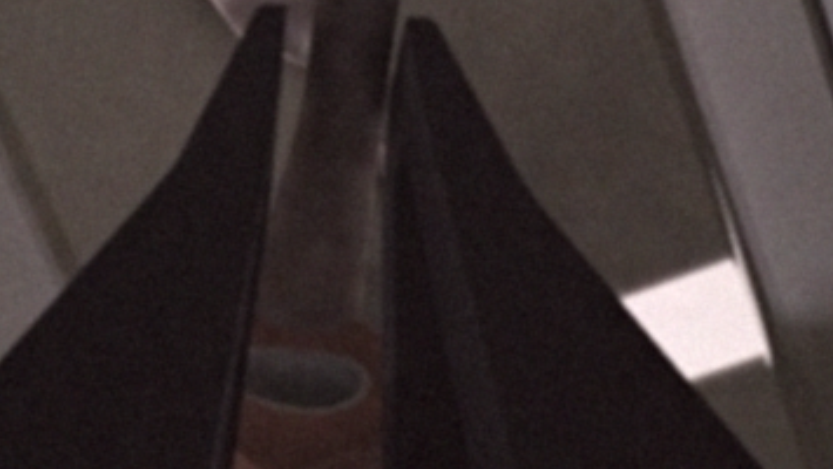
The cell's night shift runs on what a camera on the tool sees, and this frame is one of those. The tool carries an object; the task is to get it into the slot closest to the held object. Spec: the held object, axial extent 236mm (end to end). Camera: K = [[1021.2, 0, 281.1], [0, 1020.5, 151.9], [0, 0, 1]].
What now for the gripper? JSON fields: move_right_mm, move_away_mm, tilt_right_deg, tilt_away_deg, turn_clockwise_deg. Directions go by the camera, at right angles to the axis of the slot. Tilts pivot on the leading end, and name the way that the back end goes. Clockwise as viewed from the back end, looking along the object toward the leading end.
{"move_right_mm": -1.5, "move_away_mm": -6.2, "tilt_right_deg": -7, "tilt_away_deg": 5, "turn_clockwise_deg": 0}

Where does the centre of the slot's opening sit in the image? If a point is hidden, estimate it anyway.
[295, 378]

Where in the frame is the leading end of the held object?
[299, 327]

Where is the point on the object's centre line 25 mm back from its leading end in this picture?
[310, 238]

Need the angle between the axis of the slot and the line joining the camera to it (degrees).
33

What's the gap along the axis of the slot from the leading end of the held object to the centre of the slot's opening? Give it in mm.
5.3 mm

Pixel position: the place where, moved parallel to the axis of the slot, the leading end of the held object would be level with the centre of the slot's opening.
[301, 346]
